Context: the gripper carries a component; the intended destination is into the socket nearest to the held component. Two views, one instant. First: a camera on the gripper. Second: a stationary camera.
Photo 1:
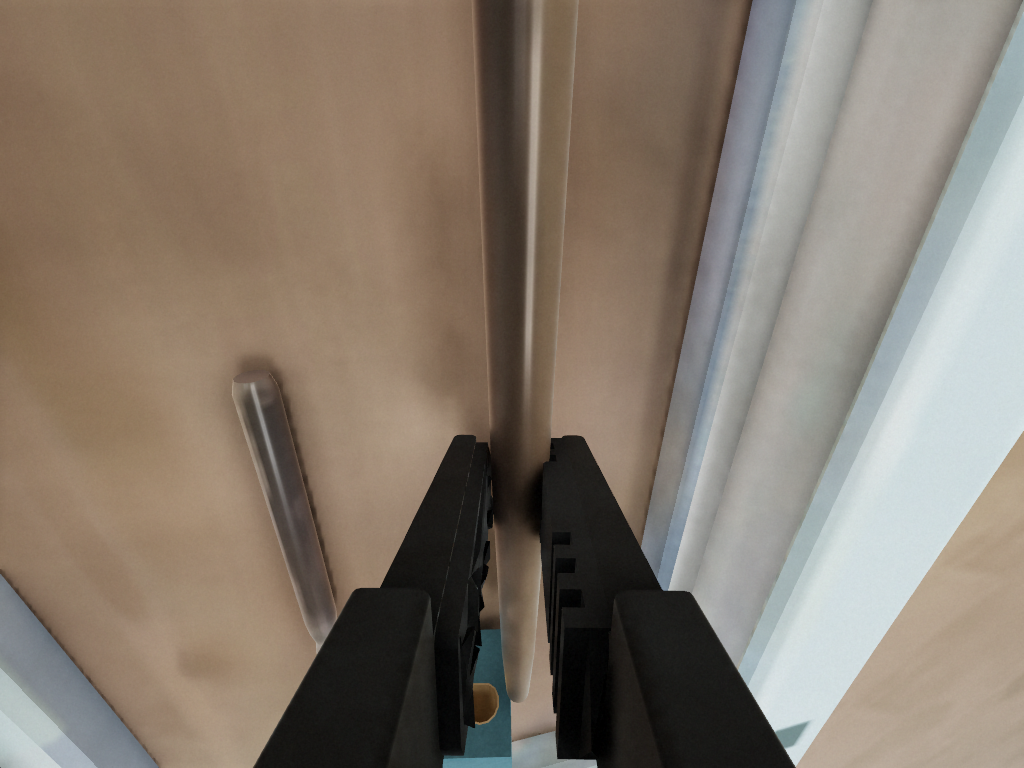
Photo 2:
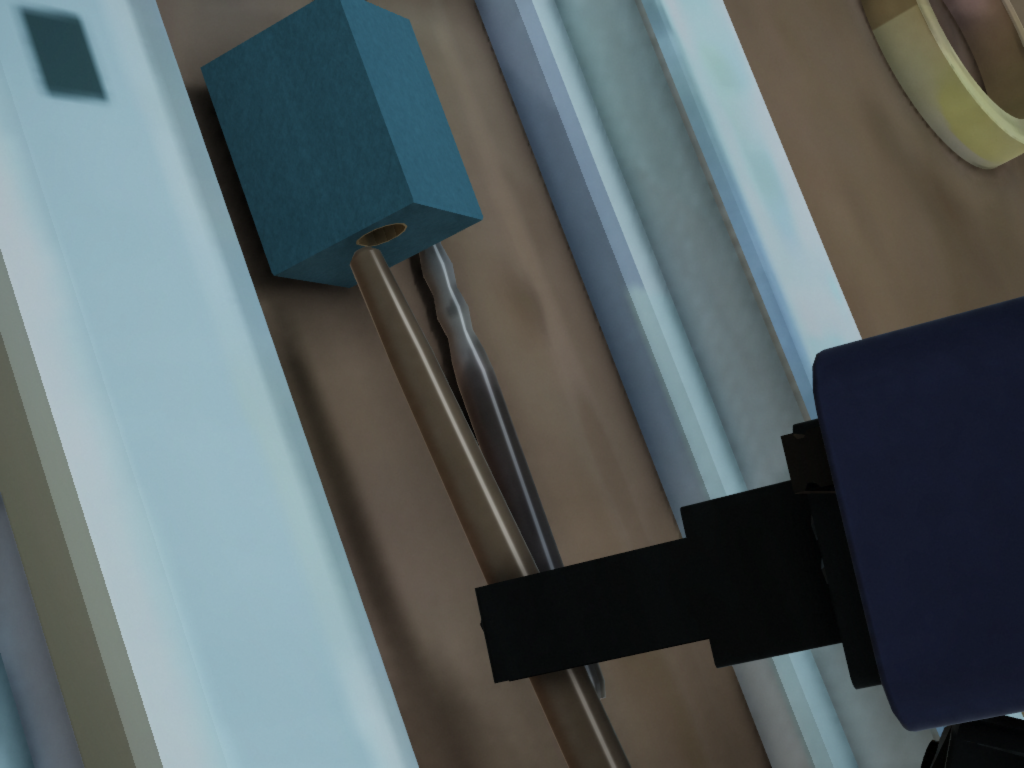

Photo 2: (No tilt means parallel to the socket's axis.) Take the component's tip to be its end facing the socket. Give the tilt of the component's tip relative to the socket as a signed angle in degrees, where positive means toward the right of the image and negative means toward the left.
-5°

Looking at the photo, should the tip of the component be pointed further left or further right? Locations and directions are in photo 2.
It should be pointed further right.

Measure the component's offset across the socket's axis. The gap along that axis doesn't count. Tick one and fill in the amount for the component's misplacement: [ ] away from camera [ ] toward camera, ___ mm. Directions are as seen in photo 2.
Toward camera, 8.7 mm

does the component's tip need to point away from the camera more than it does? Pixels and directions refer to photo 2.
no

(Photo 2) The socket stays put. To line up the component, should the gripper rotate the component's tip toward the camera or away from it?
Rotate the tip 2° toward the camera.

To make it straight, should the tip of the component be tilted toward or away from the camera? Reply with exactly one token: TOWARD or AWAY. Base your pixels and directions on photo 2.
TOWARD

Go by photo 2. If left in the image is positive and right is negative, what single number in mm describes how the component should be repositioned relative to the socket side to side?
-4.3 mm

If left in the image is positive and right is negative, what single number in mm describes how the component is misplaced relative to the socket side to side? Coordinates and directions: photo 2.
+4.3 mm

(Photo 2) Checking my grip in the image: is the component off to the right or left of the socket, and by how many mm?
Left, 4.3 mm
